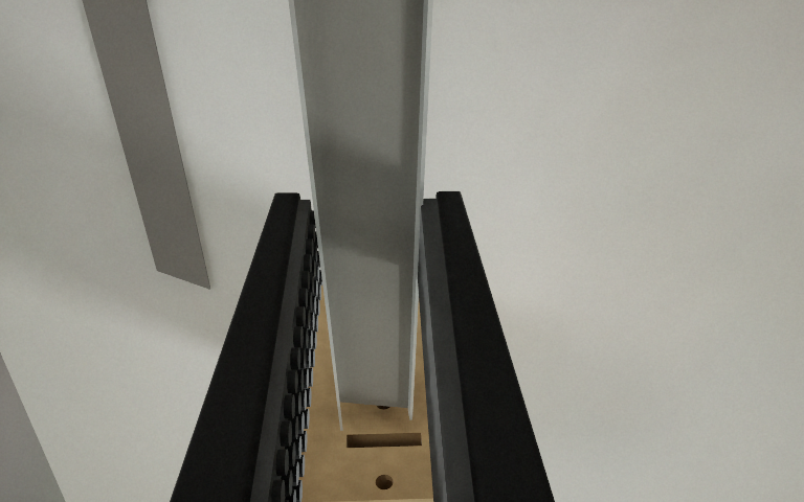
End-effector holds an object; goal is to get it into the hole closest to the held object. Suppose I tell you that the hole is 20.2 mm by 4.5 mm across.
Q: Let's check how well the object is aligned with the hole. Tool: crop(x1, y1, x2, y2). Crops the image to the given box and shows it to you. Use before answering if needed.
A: crop(190, 180, 510, 500)
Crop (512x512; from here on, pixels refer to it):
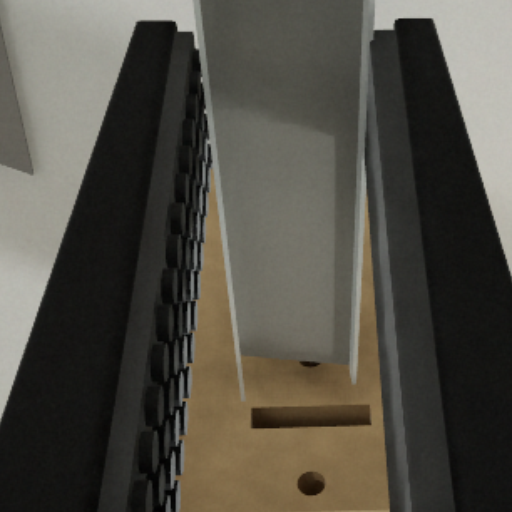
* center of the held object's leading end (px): [297, 382]
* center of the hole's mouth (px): [311, 416]
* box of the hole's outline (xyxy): [250, 404, 371, 428]
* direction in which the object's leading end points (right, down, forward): [-0.01, 0.69, 0.72]
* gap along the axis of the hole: 4.8 mm
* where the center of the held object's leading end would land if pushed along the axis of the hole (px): [298, 402]
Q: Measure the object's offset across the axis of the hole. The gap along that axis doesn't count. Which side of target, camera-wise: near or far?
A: Far.
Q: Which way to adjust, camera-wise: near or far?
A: Near.
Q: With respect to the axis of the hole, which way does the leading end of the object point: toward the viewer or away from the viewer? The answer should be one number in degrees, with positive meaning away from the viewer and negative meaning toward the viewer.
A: 14
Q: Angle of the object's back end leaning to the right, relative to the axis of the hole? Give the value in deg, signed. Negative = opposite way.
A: 0
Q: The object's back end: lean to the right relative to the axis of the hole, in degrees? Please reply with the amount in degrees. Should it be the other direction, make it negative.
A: 0
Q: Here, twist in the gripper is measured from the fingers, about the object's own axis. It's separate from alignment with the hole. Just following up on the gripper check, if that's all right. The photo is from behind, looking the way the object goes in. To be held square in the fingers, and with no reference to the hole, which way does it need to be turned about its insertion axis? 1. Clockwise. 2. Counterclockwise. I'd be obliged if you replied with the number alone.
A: 1
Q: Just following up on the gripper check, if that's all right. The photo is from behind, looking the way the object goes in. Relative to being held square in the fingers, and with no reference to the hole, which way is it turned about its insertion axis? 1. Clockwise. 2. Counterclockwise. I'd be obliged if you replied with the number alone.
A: 2
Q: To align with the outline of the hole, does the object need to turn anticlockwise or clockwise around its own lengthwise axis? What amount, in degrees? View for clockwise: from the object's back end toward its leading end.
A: clockwise, 8°
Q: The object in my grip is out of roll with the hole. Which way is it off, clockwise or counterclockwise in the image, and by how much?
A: Counterclockwise, by 8°.
